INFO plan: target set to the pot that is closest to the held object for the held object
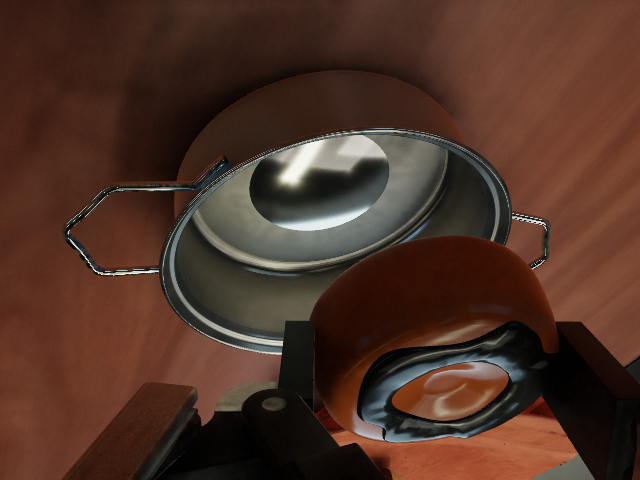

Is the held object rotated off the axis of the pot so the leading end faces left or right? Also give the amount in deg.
0 degrees

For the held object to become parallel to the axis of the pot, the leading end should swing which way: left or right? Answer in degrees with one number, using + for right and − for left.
0

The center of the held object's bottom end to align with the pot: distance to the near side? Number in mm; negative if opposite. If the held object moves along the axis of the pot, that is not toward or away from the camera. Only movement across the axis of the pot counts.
-0.2

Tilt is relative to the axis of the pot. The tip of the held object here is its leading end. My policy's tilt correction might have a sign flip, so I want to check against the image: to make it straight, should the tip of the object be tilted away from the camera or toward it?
The tip should be tilted toward the camera.
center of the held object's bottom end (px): (417, 307)
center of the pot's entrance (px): (340, 264)
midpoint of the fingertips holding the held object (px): (427, 348)
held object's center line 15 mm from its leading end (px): (433, 355)
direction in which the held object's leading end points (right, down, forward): [-0.16, -0.73, 0.67]
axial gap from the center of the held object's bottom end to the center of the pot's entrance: 20.3 mm
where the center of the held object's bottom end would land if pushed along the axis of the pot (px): (398, 247)
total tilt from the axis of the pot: 4 degrees
